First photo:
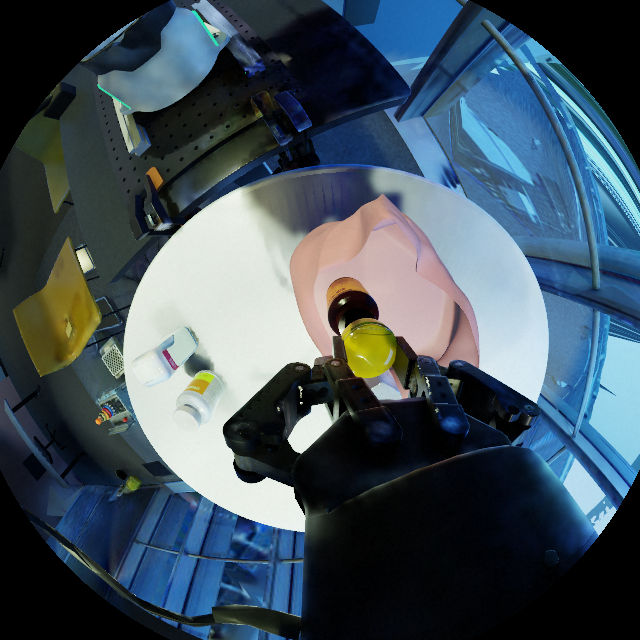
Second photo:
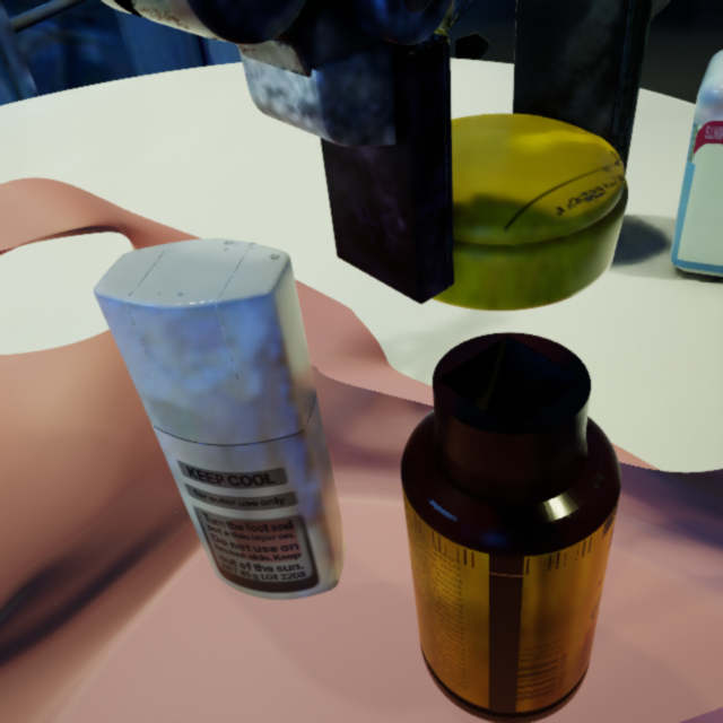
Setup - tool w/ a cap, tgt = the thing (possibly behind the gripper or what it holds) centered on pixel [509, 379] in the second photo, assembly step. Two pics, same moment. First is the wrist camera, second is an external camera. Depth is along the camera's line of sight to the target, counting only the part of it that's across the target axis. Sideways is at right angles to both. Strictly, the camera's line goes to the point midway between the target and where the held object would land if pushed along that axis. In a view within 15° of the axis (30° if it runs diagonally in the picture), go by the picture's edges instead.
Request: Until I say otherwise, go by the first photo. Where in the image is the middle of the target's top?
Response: (357, 325)
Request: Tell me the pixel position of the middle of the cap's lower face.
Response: (365, 345)
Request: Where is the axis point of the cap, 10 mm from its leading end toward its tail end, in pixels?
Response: (368, 350)
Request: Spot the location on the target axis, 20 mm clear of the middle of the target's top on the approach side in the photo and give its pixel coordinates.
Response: (360, 335)
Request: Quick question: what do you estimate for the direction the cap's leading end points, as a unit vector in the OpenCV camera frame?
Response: [-0.01, -0.27, 0.96]
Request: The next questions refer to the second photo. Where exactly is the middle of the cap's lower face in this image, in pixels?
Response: (495, 239)
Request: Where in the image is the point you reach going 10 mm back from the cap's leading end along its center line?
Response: (498, 188)
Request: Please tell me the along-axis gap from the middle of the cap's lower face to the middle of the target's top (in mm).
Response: 32.5
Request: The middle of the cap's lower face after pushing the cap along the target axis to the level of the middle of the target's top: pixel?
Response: (494, 378)
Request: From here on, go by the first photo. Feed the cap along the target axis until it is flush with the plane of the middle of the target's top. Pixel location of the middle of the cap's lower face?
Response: (359, 328)
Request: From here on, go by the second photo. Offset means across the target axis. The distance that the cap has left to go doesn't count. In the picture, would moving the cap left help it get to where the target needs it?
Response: No
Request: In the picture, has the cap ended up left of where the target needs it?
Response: Yes
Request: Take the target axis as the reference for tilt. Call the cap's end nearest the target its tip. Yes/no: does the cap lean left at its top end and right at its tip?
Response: no
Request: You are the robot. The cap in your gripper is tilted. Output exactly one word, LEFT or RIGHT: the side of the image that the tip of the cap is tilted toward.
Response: LEFT
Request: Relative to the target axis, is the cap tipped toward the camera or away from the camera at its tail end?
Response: Toward
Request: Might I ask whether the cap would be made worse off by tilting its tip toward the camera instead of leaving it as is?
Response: No
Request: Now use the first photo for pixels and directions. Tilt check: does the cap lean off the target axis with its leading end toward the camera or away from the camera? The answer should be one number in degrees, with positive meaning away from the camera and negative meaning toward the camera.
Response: 3
